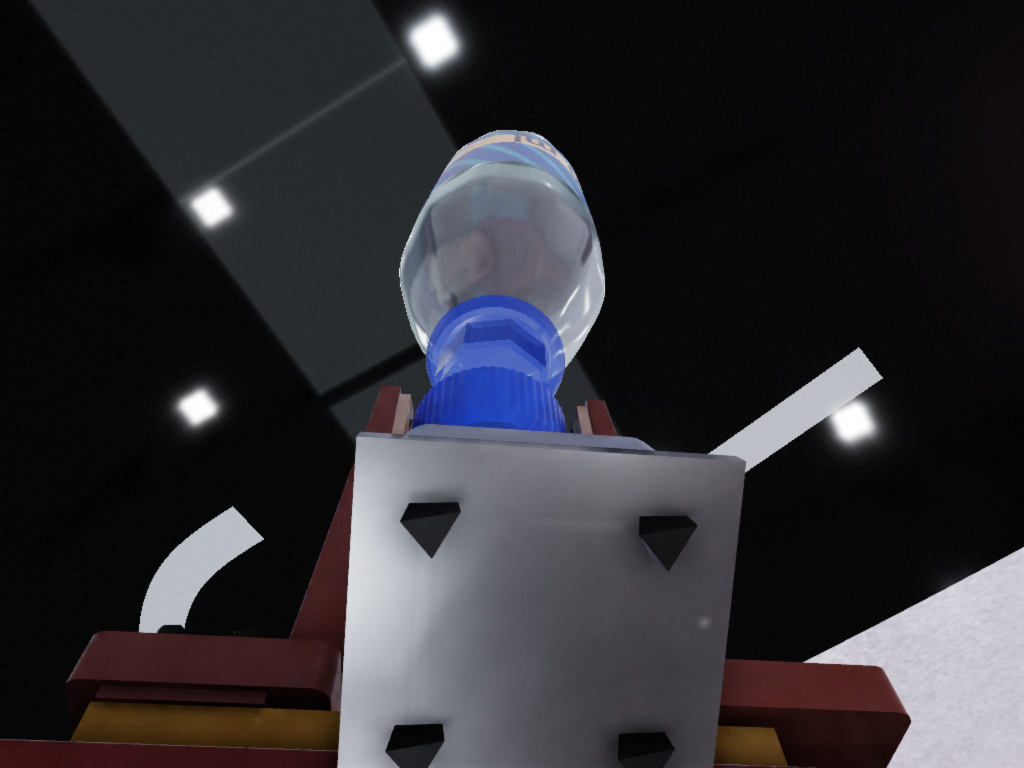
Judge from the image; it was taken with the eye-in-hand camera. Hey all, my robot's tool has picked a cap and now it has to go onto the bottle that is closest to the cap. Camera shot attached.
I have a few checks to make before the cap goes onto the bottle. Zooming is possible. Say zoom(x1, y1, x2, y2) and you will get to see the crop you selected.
zoom(330, 270, 620, 560)
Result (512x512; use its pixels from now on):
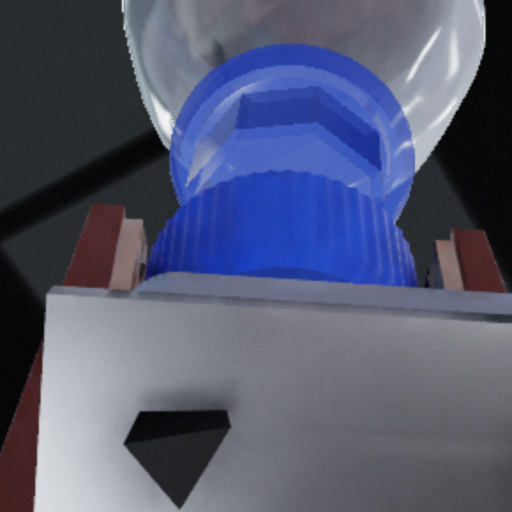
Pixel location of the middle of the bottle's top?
(287, 216)
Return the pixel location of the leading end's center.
(281, 286)
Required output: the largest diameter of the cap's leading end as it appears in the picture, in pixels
270 px
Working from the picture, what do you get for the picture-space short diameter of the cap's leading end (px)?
221 px
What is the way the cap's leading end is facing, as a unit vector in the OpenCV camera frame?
[-0.03, -0.52, 0.85]
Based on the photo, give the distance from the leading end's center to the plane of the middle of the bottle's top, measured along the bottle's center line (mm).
12.0 mm
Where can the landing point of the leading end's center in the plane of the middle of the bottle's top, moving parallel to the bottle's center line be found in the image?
(285, 239)
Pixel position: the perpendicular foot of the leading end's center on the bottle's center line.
(283, 262)
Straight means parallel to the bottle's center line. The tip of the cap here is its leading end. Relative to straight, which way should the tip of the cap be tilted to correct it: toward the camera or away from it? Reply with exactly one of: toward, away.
away
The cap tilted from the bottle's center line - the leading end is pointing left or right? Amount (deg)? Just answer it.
Left, 3.3°
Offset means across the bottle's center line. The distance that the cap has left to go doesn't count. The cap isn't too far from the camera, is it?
Yes, it is.
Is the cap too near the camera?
No
